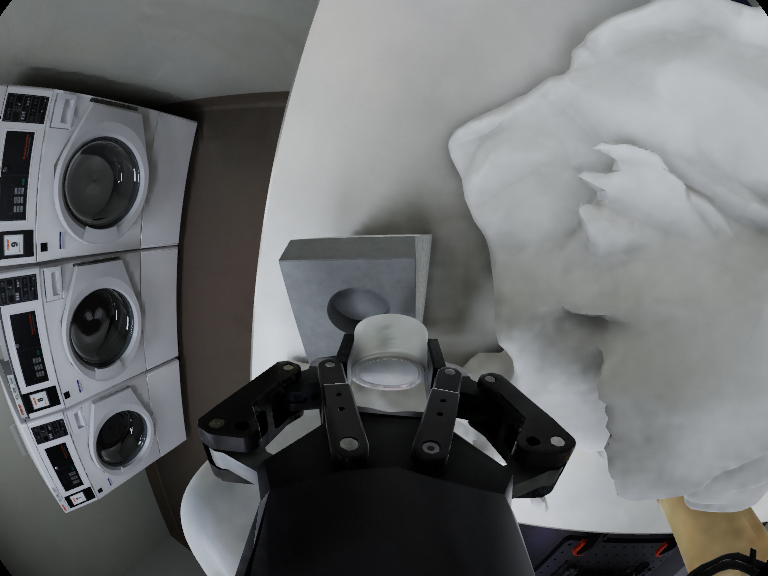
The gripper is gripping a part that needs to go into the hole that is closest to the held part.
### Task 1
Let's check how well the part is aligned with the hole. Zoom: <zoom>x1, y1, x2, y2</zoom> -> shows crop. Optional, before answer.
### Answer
<zoom>290, 160, 550, 420</zoom>
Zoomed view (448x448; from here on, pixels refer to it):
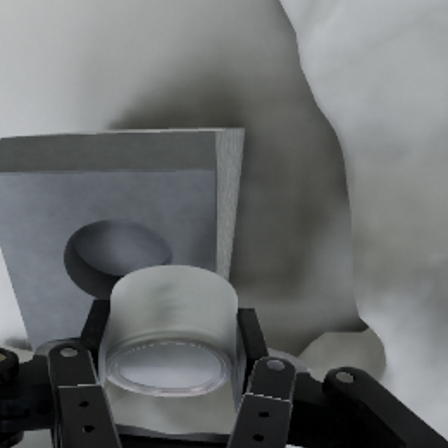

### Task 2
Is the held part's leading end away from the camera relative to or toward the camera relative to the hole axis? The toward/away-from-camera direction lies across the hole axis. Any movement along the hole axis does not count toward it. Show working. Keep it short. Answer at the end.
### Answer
Leading end at [174, 303], hole at [118, 264]
Gap along the axis ≈ 32.3 mm
Pushed straight in, it lands at [177, 244]
Its miss has a component of 26.2 px toward the camera
Scale that way ≈ 1.89 px/mm
Offset = 26.2 / 1.89 = 13.9 mm
=> Toward

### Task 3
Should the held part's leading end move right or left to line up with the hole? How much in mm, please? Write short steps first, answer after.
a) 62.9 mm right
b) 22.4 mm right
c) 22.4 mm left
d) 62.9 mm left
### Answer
Leading end at [174, 303], hole at [118, 264]
Gap along the axis ≈ 32.3 mm
Pushed straight in, it lands at [177, 244]
Its miss has a component of 56.0 px right
Scale that way ≈ 2.5 px/mm
Offset = 56.0 / 2.5 = 22.4 mm
=> c

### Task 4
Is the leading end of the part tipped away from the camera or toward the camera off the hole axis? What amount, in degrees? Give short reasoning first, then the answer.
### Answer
Leading end at [174, 303]
20 mm back along its center line: [172, 353]
If it were straight, that would be at [172, 347]
The difference has a component of 6.4 px away from the camera
At about 1.95 px/mm, that's 6.4 / 1.95 = 3.3 mm
Its back end leans asin(3.3 / 20) = 9° that way, so its leading end points toward the camera
=> Toward, 9 degrees
